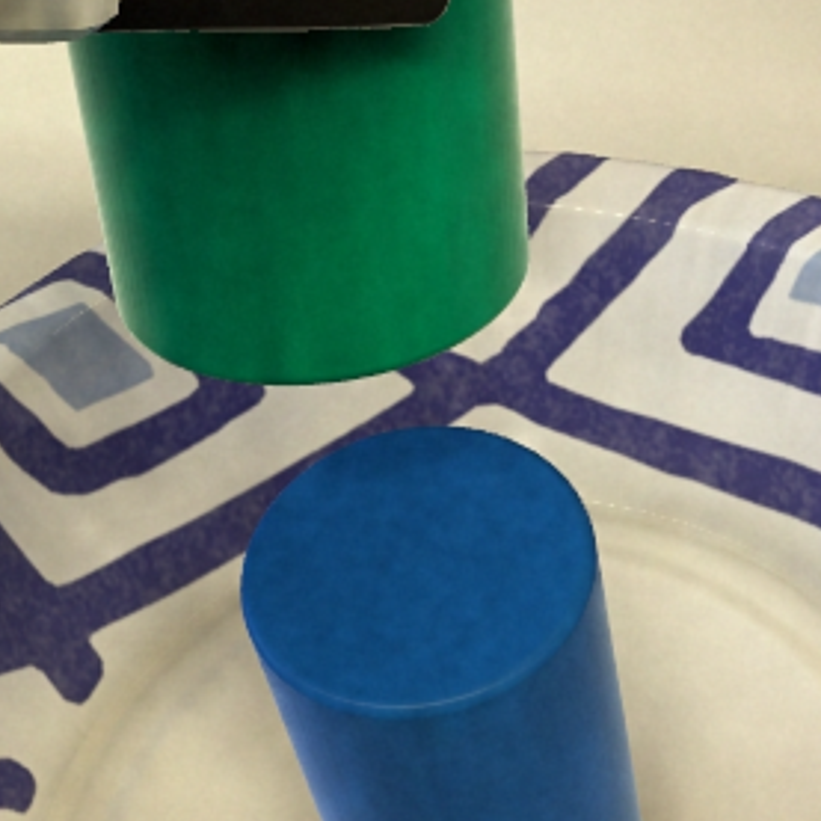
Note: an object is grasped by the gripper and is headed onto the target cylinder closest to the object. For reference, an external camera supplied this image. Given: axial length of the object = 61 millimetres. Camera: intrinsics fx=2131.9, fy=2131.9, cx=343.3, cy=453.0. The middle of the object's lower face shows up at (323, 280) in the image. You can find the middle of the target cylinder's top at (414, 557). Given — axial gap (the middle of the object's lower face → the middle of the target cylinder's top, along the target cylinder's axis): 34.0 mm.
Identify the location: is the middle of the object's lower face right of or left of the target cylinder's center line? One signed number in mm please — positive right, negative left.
-1.3
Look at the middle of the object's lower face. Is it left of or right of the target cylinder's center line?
left
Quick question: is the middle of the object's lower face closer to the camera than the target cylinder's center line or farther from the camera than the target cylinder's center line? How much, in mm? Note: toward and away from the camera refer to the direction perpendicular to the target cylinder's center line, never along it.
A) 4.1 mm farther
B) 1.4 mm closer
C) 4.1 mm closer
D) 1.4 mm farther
B
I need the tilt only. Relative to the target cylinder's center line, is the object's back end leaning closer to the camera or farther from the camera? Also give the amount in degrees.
14.8° farther
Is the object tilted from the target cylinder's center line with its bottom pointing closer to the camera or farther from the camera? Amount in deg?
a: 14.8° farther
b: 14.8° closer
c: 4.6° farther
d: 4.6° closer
b
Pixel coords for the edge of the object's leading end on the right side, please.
(526, 248)
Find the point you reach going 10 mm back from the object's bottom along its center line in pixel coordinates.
(306, 148)
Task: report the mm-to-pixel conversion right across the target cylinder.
12.4
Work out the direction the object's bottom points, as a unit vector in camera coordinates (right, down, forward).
[0.11, 0.82, 0.56]
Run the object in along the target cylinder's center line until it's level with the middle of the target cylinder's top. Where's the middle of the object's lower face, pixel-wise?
(402, 574)
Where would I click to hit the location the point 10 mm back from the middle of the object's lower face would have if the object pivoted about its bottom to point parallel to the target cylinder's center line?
(294, 173)
